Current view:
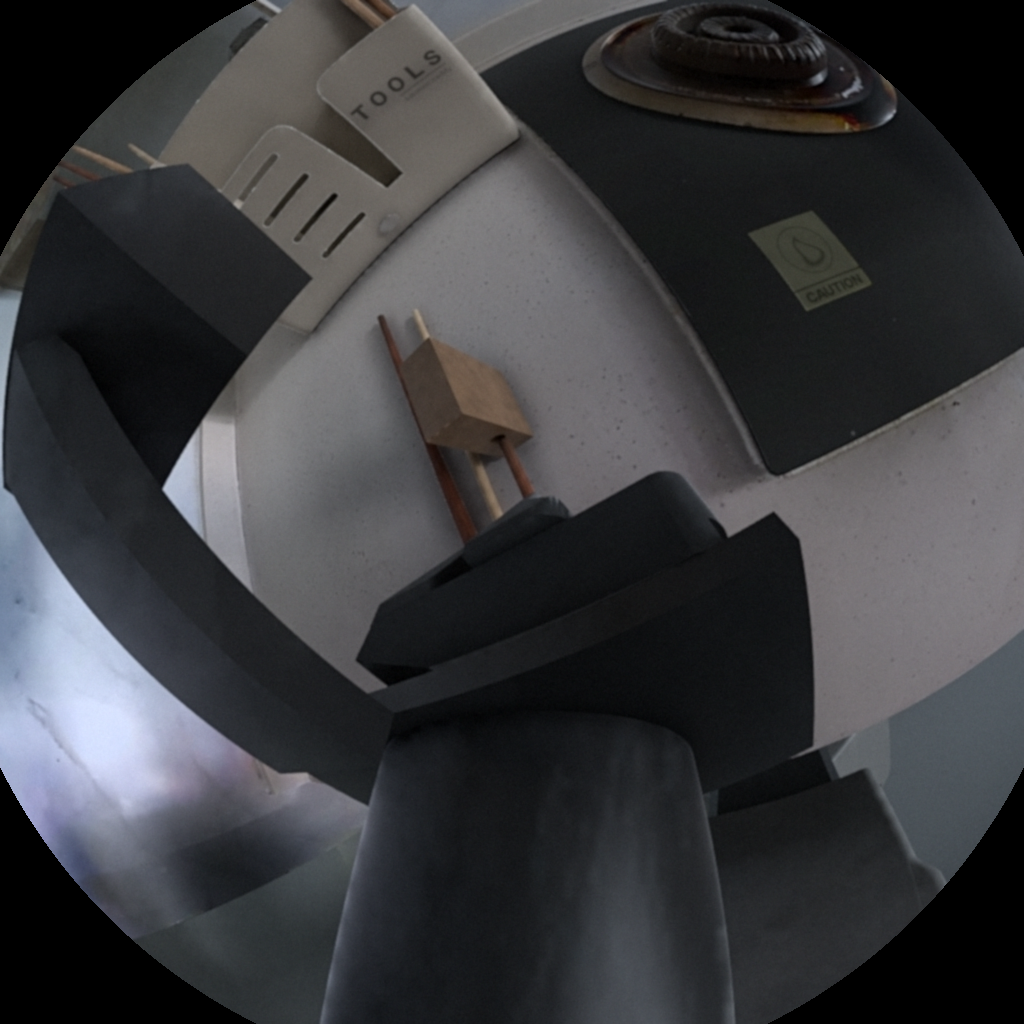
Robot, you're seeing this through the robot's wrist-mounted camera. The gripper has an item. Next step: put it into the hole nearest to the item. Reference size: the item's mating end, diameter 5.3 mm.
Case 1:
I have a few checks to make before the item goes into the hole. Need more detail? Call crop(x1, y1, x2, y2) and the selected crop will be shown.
crop(460, 400, 560, 500)
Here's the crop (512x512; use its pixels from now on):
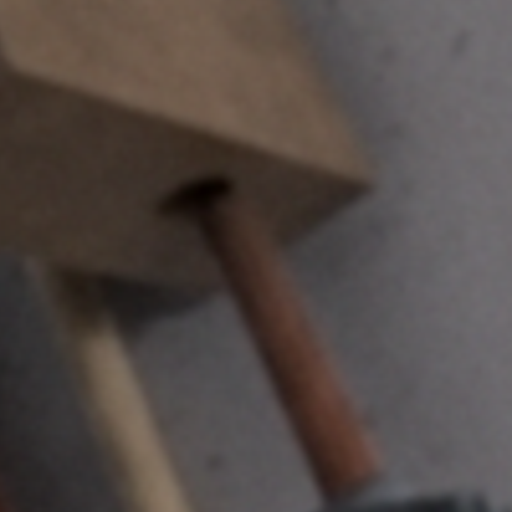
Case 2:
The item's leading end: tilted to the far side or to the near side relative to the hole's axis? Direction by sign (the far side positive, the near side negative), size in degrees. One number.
-1
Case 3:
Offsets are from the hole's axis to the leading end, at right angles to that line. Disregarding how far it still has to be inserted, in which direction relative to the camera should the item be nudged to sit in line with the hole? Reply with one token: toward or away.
toward
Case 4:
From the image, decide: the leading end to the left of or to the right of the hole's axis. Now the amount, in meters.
0.002 m right
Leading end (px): [221, 207]
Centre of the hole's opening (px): [192, 202]
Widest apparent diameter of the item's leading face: 61 px
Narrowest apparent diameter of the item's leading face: 24 px
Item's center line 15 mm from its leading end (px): [297, 370]
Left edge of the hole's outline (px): [149, 221]
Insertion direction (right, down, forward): [-0.39, -0.89, 0.25]
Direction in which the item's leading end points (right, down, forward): [-0.40, -0.89, 0.24]
